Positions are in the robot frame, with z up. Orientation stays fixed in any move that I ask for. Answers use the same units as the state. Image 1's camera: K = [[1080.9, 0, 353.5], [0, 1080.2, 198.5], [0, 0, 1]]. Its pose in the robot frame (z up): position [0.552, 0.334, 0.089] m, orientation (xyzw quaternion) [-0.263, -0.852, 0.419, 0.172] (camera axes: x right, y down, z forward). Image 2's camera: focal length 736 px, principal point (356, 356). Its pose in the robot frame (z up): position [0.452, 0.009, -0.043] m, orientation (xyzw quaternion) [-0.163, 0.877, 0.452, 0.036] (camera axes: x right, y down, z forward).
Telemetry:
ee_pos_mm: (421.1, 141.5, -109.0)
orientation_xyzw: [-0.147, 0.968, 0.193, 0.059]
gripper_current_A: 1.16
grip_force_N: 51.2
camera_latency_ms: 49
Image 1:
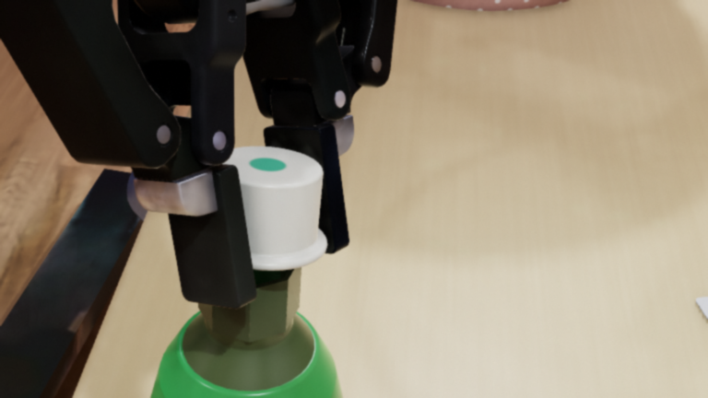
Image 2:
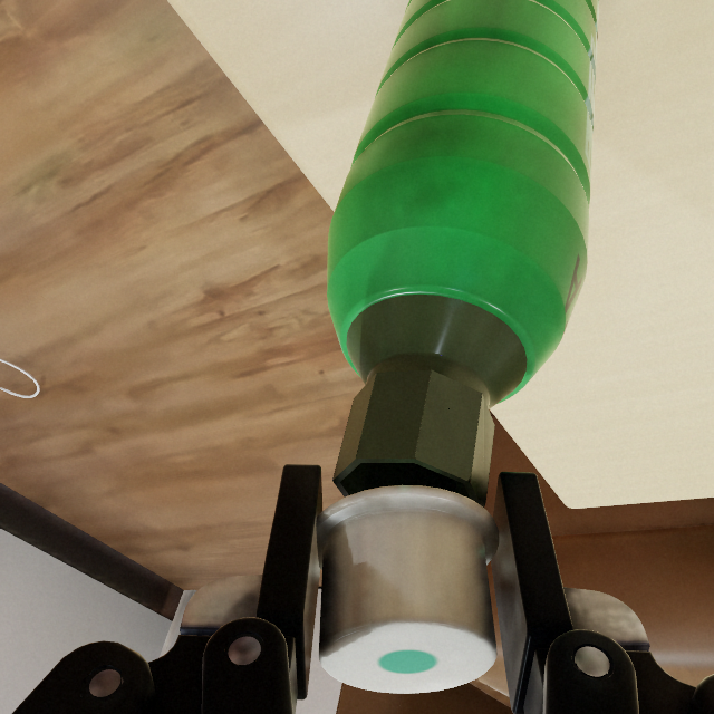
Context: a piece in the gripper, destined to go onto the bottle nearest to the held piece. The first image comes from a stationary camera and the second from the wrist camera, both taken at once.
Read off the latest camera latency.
49 ms
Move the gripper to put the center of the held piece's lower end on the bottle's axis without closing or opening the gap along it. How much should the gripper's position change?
(1.5, -3.8, 0.0)
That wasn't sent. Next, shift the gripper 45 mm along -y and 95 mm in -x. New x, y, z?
(326.1, 96.5, -109.0)
